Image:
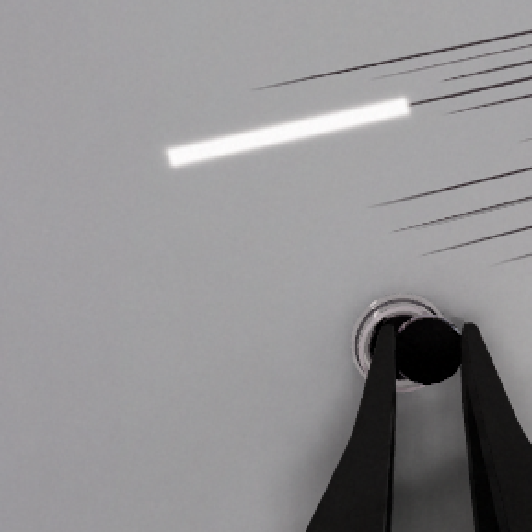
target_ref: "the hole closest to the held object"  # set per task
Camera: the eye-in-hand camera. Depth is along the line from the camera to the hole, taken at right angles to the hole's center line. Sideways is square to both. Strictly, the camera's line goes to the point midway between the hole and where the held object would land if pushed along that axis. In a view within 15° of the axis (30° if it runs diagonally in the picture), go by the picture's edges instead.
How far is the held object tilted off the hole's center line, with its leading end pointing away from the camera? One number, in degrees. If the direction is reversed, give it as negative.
-0.9
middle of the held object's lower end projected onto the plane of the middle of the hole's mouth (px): (426, 344)
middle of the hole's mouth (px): (403, 350)
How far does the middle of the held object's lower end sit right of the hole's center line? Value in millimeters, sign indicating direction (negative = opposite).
7
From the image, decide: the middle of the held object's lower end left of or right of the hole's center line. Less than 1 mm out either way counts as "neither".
right
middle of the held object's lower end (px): (427, 347)
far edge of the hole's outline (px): (418, 384)
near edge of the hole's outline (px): (388, 314)
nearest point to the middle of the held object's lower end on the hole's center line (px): (404, 352)
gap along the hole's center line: 3 mm
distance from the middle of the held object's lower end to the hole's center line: 7 mm
